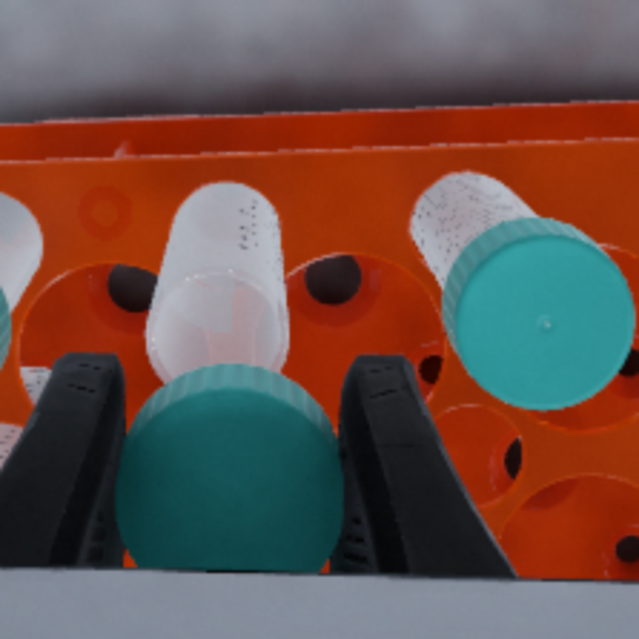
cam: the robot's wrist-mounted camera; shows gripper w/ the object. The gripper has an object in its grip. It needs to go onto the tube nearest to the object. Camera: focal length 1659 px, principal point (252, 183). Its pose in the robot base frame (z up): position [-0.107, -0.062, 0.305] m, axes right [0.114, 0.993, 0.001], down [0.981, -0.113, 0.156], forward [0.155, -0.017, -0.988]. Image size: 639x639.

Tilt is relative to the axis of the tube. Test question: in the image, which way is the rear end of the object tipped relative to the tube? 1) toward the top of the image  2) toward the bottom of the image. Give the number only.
1
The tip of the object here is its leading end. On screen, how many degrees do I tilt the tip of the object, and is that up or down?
3.4°, up
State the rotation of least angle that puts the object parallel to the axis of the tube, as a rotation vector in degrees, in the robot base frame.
[0, 3, 0]
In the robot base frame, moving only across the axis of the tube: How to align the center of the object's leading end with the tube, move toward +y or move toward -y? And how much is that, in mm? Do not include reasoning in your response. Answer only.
-y, 1.4 mm
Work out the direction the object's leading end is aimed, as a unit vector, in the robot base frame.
[0.06, -0.01, -1.00]
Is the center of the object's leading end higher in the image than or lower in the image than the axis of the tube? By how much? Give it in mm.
lower, 4.9 mm
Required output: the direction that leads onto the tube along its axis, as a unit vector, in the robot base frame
[0.00, 0.00, -1.00]
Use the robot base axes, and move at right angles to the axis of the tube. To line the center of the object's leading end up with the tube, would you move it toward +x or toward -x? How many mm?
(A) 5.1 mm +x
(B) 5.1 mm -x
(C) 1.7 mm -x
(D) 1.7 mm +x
B
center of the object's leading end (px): (231, 471)
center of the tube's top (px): (217, 336)
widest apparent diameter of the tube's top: 145 px
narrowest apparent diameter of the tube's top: 140 px
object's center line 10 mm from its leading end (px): (230, 501)
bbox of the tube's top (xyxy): [145, 265, 289, 406]
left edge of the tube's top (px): (144, 336)
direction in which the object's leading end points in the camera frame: [0.00, -0.10, 1.00]
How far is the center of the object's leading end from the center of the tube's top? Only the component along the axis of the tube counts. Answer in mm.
Hard to tell from nearly end-on: about 20 to 41 mm. A side view would help.
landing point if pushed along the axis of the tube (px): (234, 377)
